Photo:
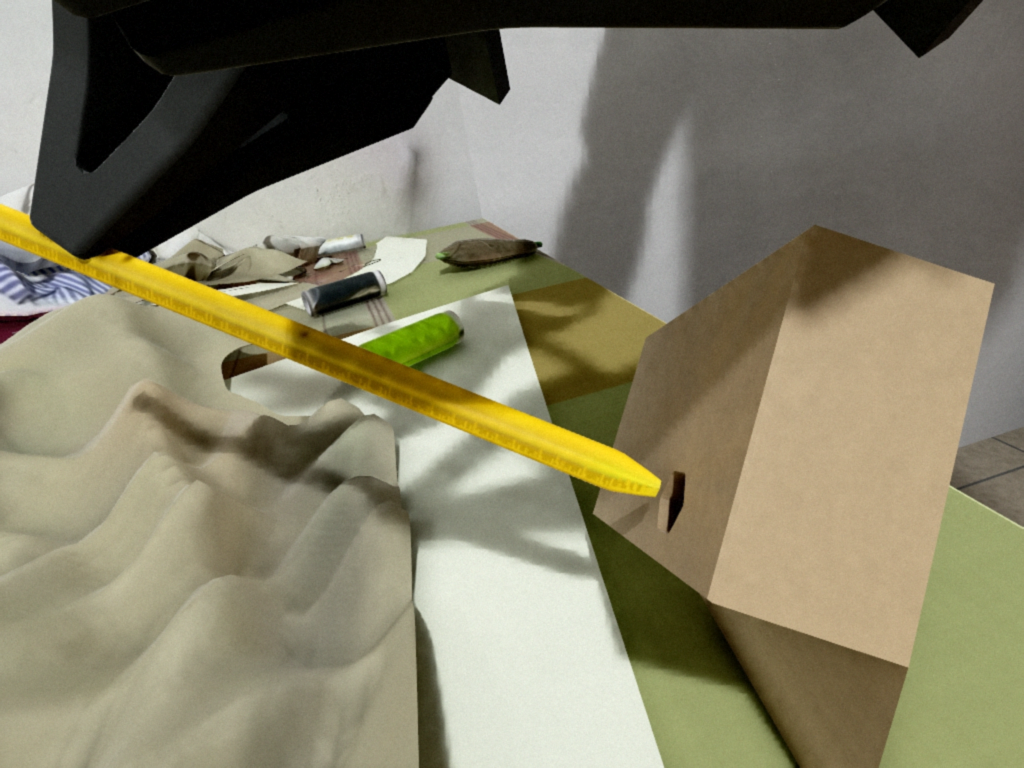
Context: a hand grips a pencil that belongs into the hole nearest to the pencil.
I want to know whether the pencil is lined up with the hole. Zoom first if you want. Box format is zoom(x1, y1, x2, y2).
zoom(430, 390, 690, 650)
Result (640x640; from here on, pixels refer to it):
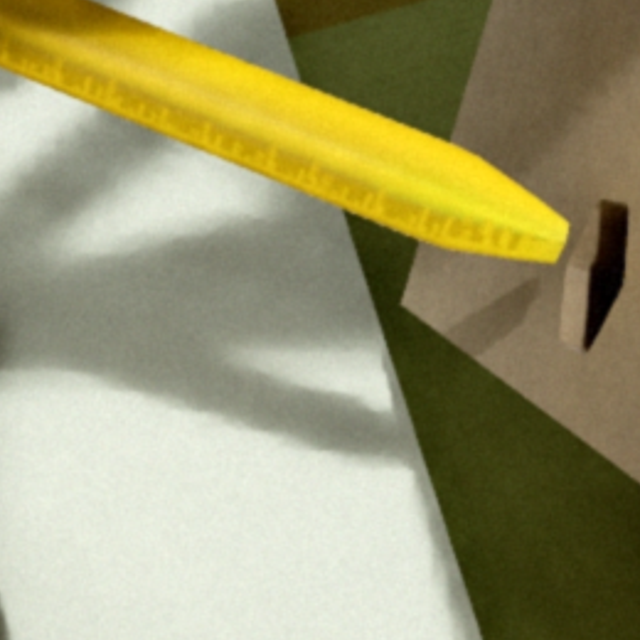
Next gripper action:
Swing the pencil's rear end 4 deg toward the bottom of the picture and 8 deg toward the viewer, pivoting on its leading end. Move the pencil 1 mm toward the bottom of the picture and 2 mm toward the viewer. Then push it straight in.
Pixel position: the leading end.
[564, 244]
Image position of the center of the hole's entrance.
[593, 274]
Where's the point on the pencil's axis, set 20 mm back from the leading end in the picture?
[295, 135]
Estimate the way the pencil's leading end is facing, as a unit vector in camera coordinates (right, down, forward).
[0.92, 0.36, -0.14]
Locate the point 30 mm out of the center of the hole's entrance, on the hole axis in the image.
[173, 136]
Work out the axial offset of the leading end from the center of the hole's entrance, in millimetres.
2 mm
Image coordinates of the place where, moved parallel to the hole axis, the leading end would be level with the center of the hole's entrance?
[590, 253]
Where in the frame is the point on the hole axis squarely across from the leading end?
[566, 265]
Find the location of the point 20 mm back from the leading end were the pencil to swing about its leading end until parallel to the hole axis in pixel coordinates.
[290, 154]
